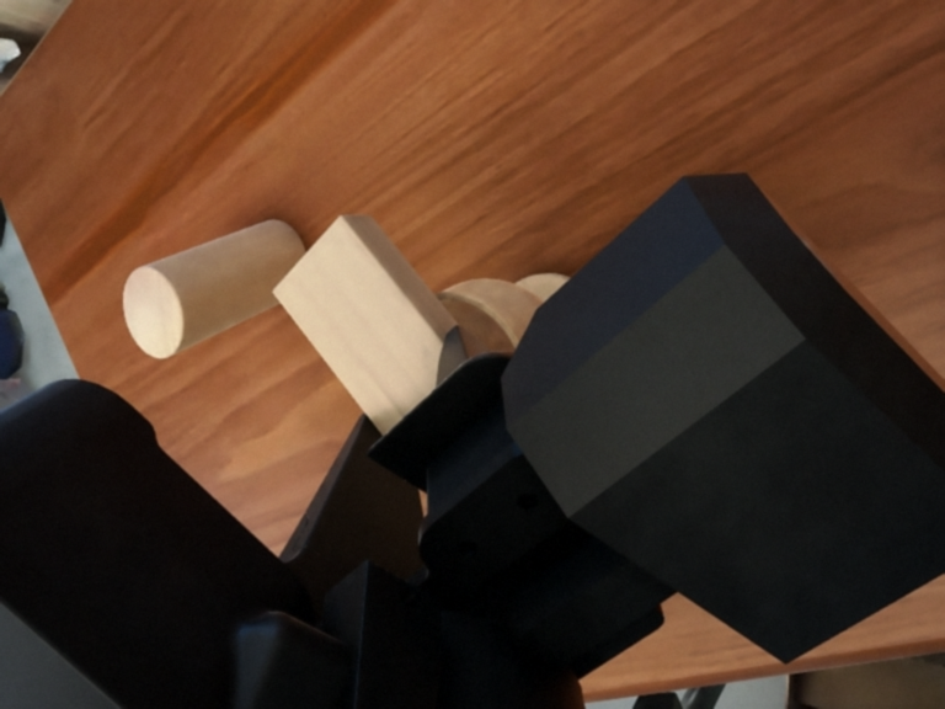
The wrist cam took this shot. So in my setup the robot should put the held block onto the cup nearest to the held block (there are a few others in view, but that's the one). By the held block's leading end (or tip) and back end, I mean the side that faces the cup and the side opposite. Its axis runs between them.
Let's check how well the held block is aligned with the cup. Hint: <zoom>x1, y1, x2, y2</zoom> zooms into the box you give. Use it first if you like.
<zoom>170, 20, 760, 610</zoom>
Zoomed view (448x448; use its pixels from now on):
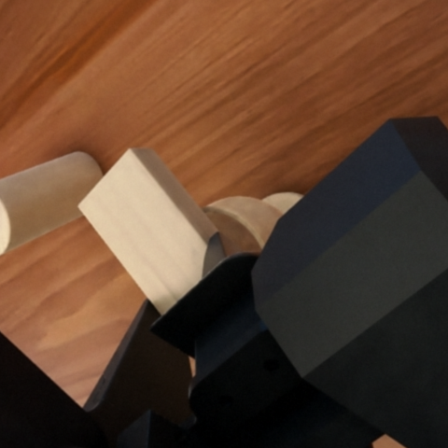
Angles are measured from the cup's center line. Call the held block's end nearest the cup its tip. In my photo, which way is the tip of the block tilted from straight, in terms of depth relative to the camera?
Away from the camera
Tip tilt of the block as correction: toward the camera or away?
As correction, the tip should be tilted 10° toward the camera.
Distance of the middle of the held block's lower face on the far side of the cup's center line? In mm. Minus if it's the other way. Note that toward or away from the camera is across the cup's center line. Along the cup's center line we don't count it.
-0.3
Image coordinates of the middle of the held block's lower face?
[204, 275]
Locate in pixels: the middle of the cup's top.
[215, 272]
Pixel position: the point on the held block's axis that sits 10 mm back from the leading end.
[191, 280]
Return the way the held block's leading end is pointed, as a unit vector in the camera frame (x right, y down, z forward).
[0.40, -0.15, 0.90]
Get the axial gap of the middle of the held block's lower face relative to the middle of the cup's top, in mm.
6.3 mm
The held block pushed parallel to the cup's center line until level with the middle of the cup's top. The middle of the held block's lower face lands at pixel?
[215, 270]
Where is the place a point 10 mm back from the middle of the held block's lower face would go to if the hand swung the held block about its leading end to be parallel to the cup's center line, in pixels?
[187, 282]
